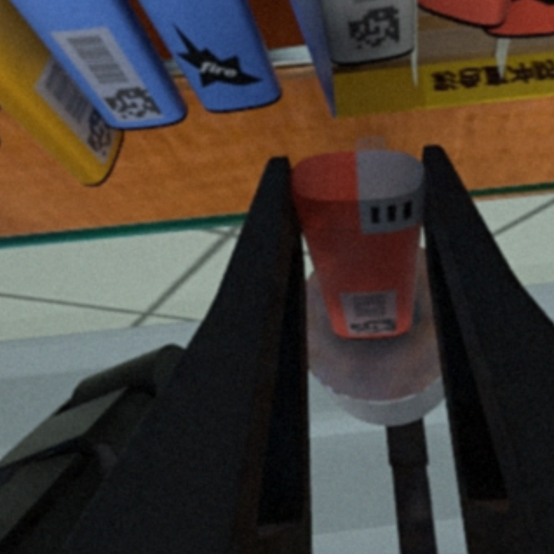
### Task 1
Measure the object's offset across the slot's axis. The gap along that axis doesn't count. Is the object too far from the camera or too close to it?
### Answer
Too close to the camera, by 2.0 mm.
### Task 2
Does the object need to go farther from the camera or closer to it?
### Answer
Farther from the camera, by 2.0 mm.
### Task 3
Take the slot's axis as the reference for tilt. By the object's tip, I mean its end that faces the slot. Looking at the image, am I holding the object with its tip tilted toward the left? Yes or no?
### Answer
Yes
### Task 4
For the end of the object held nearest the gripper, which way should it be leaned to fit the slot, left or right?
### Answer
left
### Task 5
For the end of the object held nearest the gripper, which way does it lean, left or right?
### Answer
right
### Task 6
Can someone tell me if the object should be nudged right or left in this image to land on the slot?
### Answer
It should be nudged right.
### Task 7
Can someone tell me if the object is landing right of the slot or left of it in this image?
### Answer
It's landing left of it.
